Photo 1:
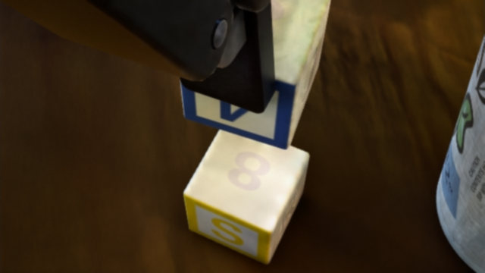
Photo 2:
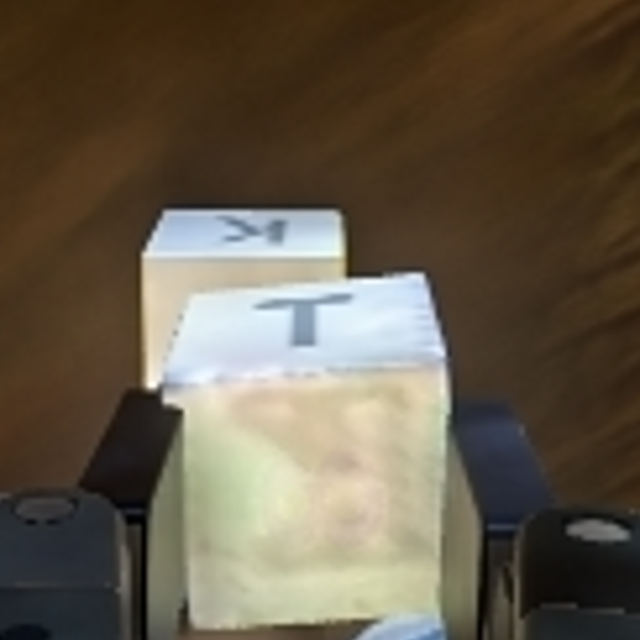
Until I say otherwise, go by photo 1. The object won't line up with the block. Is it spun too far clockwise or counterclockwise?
It's spun 6.2° too far counterclockwise.

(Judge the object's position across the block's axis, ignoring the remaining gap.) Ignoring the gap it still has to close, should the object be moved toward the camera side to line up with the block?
Yes

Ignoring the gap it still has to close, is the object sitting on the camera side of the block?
No

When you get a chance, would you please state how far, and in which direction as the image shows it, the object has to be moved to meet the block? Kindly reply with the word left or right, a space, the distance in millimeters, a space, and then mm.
left 0.8 mm

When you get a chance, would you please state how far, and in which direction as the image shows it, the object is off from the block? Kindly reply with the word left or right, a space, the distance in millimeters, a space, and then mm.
right 0.8 mm

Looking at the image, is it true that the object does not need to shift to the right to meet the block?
Yes
